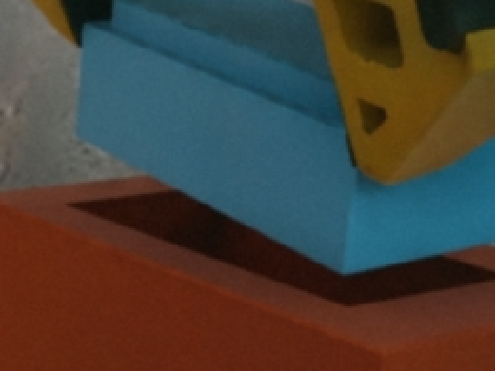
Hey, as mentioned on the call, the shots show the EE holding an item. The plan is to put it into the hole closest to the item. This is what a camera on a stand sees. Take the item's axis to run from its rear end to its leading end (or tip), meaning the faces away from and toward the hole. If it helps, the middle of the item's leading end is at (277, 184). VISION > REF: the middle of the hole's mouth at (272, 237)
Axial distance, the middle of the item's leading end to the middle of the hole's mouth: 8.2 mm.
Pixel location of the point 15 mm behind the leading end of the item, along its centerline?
(287, 89)
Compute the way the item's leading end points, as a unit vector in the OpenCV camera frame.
[-0.05, 0.94, 0.34]
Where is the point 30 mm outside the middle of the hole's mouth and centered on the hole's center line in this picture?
(286, 42)
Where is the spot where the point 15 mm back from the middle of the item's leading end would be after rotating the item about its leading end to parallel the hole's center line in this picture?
(284, 87)
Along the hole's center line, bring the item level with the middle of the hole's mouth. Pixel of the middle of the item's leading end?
(273, 237)
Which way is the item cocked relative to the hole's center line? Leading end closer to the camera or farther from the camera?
farther
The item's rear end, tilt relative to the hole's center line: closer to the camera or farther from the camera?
closer
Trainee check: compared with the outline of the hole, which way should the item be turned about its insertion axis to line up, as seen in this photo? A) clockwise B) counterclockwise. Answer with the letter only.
B
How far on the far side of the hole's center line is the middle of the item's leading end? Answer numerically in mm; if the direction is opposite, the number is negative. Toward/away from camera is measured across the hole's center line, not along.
0.6
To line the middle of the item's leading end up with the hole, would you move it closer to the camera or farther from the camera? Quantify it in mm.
0.6 mm closer
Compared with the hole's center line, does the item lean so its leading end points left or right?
left
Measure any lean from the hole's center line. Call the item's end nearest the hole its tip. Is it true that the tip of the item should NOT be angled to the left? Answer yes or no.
yes
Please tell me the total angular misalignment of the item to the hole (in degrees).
7.1
